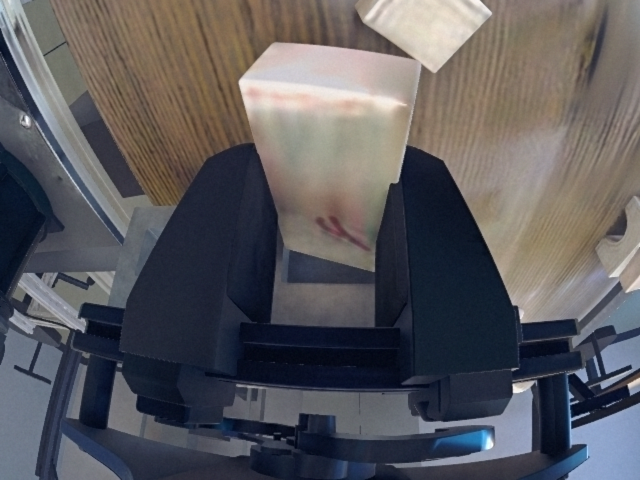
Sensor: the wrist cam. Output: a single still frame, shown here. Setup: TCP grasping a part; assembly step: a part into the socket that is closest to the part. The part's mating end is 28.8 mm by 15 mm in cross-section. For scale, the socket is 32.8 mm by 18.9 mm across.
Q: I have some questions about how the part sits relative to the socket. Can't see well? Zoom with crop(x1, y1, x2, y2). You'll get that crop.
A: crop(180, 0, 500, 320)
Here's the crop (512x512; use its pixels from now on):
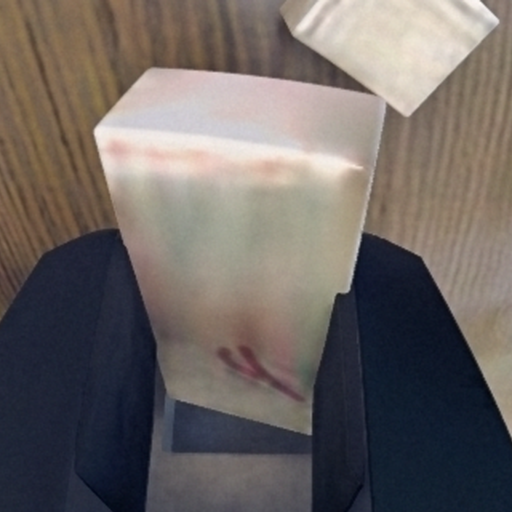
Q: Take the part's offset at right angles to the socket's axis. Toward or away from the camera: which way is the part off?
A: Away from the camera
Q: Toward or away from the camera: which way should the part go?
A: Toward the camera
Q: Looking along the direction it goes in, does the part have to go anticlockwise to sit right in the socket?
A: Yes
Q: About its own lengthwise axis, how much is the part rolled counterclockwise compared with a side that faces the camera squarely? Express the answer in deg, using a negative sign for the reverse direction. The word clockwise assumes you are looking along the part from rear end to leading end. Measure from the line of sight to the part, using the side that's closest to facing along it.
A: -17
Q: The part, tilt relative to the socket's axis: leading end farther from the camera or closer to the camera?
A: Closer
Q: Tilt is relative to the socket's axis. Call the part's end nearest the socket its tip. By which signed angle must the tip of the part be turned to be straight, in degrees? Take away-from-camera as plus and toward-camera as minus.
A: +2°
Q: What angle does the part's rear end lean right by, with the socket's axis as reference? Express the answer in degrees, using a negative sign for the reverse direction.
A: -1
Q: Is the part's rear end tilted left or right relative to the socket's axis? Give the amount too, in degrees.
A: Left, 1°
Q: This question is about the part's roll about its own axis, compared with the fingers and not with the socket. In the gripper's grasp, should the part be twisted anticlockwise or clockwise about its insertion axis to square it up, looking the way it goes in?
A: Anticlockwise
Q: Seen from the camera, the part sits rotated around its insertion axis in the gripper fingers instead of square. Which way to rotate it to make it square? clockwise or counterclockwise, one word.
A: counterclockwise
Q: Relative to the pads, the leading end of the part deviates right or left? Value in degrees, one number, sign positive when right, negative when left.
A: 0
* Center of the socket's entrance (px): [248, 407]
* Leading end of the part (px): [250, 384]
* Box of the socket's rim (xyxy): [160, 364, 335, 454]
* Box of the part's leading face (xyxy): [167, 336, 330, 437]
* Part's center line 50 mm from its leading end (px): [247, 173]
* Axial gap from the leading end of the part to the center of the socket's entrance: 2.2 mm
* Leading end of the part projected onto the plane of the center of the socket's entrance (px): [250, 389]
